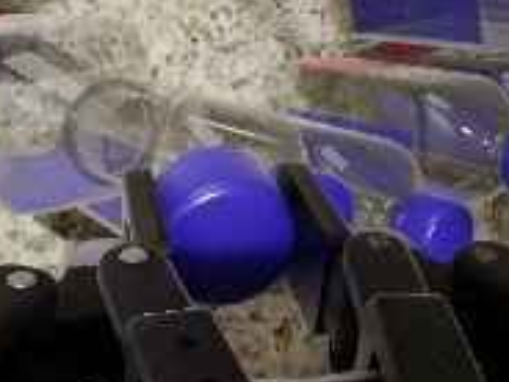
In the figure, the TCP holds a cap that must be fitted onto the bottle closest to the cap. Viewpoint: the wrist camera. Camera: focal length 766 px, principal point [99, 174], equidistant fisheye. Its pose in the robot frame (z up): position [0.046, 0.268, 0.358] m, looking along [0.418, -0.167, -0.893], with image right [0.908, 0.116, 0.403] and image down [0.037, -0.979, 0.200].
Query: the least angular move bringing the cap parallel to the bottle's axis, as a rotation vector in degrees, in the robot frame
[-13, 19, 0]

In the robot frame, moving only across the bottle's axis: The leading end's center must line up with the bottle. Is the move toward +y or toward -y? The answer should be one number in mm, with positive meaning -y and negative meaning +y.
-9

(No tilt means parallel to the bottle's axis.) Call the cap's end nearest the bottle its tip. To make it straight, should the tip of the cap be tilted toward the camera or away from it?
The tip should be tilted 14.7° toward the camera.

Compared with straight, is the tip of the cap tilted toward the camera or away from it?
The tip is tilted 14.7° away from the camera.

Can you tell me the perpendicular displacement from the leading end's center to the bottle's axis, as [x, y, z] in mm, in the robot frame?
[0.1, 8.9, 0.0]

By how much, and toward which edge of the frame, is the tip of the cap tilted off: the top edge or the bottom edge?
18.1° toward the top edge

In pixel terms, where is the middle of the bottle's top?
[145, 143]

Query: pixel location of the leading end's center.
[211, 208]

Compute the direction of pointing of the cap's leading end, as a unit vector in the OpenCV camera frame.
[-0.05, -0.40, 0.92]

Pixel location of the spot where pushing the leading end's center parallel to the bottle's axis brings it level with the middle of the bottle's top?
[140, 176]

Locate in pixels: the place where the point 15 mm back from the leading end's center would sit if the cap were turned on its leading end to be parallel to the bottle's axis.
[248, 225]

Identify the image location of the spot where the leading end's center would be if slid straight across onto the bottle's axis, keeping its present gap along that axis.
[217, 170]
